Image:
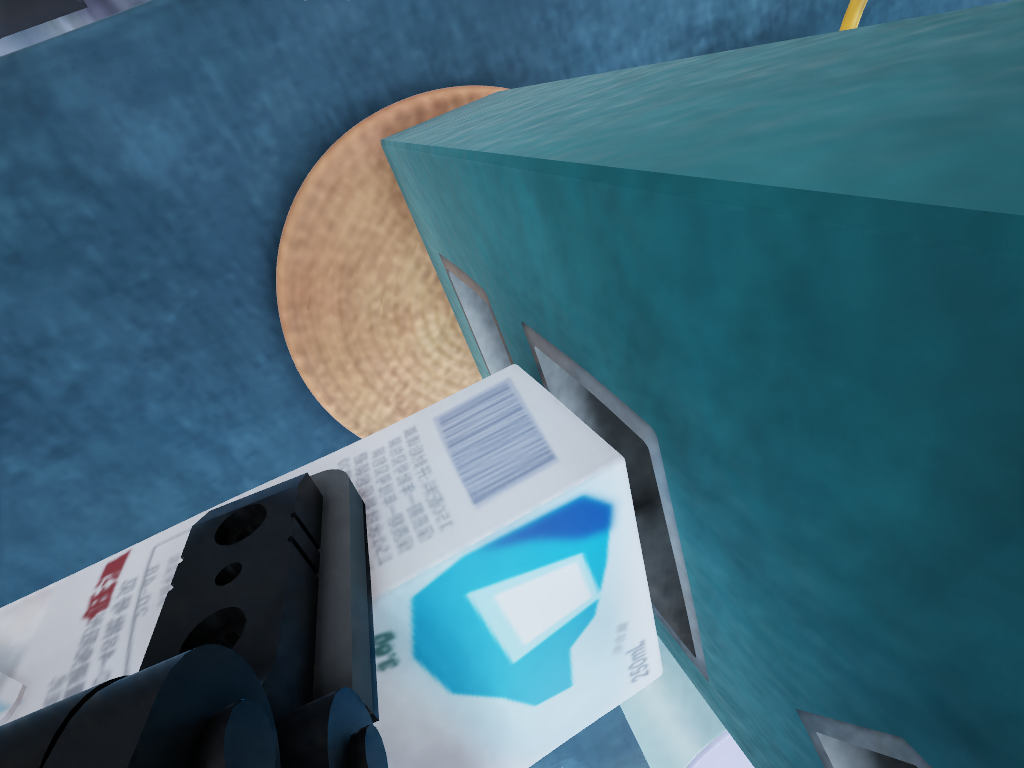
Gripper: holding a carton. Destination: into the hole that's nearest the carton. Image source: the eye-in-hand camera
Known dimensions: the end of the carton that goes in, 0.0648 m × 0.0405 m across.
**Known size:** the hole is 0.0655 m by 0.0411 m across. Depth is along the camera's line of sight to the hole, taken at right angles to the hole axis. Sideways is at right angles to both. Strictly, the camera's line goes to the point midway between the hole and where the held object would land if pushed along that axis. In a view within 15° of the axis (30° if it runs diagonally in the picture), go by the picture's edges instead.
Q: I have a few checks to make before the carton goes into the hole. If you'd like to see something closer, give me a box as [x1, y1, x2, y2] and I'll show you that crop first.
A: [290, 258, 800, 768]
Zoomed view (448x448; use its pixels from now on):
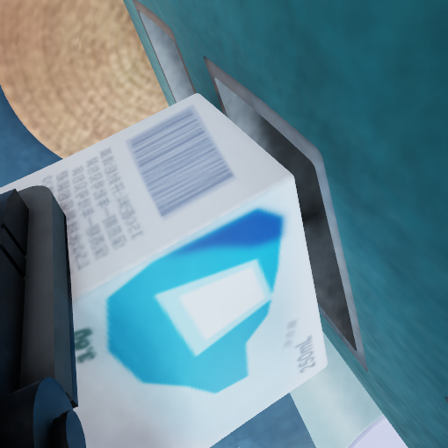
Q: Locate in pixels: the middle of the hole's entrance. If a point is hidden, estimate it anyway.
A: (286, 215)
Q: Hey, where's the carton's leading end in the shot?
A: (264, 228)
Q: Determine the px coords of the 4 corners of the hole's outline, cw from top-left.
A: (212, 73), (316, 163), (358, 355), (270, 242)
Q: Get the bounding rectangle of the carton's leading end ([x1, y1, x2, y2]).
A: [198, 89, 330, 366]
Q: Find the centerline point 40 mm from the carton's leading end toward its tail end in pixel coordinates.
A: (114, 315)
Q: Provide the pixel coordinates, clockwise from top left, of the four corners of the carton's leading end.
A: (198, 89), (299, 177), (330, 366), (246, 255)
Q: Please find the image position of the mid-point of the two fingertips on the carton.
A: (76, 326)
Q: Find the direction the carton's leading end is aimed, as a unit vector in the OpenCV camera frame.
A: [0.88, -0.42, 0.24]
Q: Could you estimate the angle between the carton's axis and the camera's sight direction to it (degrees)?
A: 75°
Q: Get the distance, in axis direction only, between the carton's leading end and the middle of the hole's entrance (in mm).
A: 5.7 mm
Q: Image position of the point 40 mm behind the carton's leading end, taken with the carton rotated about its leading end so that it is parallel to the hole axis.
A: (116, 315)
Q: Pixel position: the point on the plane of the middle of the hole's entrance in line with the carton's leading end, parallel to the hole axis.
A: (284, 216)
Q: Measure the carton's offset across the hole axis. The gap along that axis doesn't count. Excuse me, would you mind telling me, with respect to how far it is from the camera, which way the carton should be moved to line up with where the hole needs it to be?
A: Nearer the camera
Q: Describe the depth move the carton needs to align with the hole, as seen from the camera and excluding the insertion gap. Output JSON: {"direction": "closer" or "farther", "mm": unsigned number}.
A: {"direction": "closer", "mm": 2.3}
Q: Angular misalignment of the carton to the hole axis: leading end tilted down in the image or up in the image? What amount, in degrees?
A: 0°
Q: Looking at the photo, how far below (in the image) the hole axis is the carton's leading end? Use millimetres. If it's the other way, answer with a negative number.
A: 0.0
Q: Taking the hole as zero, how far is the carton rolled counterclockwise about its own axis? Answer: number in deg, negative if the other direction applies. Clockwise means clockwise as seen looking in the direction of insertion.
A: 0
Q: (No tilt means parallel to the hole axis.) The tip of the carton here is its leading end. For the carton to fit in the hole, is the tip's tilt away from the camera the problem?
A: Yes
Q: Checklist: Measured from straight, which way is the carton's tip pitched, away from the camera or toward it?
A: The tip is pitched 5° away from the camera.
